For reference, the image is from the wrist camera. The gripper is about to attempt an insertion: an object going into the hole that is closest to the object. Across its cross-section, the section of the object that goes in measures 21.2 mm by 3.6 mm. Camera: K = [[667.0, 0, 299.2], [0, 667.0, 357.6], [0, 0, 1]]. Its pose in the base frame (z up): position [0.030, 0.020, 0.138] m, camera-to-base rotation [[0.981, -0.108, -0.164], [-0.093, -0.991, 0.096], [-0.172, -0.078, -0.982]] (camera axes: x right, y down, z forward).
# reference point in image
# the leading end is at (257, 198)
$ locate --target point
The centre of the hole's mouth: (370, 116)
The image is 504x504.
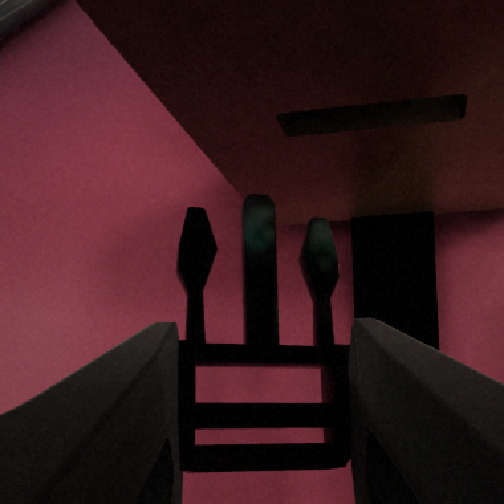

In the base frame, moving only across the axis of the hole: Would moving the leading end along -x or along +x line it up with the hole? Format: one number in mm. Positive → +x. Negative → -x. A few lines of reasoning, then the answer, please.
Move right ≈ 15.6 mm, along [0.99, -0.07, -0.14]
Move to the far side ≈ 2.3 mm, along [-0.14, 0.01, -0.99]
x: 15.6 × 0.99 + 2.3 × -0.14 = 15.1 mm
Final answer: 15.1
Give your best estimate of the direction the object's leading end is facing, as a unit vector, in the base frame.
[0.04, 0.99, -0.11]
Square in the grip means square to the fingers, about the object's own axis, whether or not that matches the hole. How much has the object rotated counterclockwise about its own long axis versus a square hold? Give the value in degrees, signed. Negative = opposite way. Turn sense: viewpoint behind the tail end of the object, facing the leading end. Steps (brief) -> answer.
Across its leading end, its midline runs from (242, 197) to (272, 200)
Square in the fingers, that would run from (241, 198) to (273, 198)
So it's rolled about 12° clockwise
Final answer: -12
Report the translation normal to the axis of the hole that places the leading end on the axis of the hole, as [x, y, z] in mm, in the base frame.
[15.1, -1.1, -4.5]
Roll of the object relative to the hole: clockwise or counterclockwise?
Clockwise
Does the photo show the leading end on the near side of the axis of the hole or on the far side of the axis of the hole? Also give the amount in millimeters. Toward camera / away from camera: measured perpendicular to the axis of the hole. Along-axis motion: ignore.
Near side, 2.3 mm
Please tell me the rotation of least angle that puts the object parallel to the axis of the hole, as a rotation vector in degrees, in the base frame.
[7, 0, -2]
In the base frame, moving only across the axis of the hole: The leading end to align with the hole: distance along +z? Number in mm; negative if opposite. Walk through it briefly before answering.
Move right ≈ 15.6 mm, along [0.99, -0.07, -0.14]
Move to the far side ≈ 2.3 mm, along [-0.14, 0.01, -0.99]
z: 15.6 × -0.14 + 2.3 × -0.99 = -4.5 mm
Final answer: -4.5
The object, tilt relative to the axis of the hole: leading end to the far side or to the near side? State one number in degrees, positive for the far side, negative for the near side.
7
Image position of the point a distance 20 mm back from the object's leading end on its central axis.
(261, 345)
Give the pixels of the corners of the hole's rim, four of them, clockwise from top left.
(274, 114), (468, 93), (464, 119), (285, 137)
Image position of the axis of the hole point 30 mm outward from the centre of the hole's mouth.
(378, 333)
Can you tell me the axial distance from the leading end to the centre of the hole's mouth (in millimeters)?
11.7 mm
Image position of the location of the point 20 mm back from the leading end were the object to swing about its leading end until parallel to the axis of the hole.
(260, 348)
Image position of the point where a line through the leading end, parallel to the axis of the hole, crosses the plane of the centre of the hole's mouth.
(255, 113)
